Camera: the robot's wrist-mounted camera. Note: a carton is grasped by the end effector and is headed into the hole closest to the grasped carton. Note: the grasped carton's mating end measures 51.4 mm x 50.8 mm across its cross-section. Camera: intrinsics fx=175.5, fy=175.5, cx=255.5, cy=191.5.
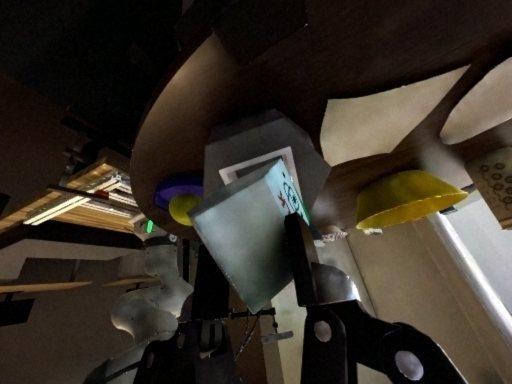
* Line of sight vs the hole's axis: 34°

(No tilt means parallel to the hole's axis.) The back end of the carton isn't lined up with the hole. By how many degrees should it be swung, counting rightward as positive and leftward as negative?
+17°
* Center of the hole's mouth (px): x=264, y=189

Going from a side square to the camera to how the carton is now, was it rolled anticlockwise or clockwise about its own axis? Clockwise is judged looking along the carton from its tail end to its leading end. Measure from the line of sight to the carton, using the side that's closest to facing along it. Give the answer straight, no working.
Clockwise
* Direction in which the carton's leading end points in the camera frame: [0.28, -0.34, 0.90]
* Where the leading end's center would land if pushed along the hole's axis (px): x=264, y=188
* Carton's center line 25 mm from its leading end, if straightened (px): x=271, y=221

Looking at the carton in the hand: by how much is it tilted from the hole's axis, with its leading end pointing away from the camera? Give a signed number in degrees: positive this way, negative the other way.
17

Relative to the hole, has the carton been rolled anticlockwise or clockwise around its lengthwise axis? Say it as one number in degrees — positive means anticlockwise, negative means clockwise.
12
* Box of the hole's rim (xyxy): [225, 153, 297, 217]
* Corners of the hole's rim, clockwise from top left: x=225, y=173, x=285, y=153, x=297, y=202, x=246, y=217
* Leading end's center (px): x=266, y=200
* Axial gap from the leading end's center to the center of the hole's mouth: 17 mm
